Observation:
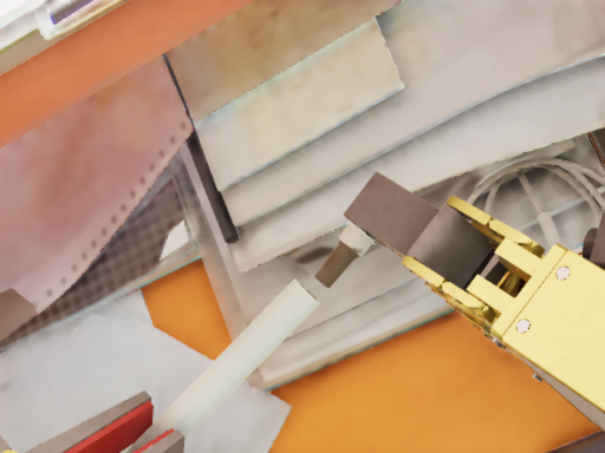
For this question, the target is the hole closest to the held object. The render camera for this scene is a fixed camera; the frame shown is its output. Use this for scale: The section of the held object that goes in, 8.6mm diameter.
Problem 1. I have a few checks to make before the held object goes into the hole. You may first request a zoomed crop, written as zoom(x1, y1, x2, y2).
zoom(280, 230, 400, 350)
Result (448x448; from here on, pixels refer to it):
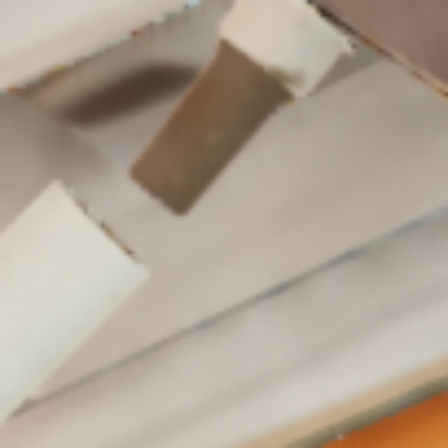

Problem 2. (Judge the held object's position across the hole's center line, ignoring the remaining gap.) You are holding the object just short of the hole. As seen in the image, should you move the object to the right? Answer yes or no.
No

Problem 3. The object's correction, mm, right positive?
-1.7 mm

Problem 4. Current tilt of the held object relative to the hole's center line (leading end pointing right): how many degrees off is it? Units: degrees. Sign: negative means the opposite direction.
6

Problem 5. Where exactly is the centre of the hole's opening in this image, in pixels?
[102, 227]

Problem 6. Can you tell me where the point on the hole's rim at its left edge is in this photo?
[61, 186]

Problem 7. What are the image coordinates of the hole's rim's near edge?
[100, 229]

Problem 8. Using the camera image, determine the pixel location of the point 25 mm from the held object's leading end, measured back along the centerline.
[292, 23]

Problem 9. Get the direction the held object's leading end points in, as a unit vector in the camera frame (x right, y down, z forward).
[-0.62, 0.78, -0.07]

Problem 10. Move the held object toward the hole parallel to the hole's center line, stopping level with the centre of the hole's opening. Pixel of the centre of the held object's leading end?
[114, 237]

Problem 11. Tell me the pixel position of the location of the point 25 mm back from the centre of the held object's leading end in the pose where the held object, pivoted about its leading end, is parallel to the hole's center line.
[310, 38]
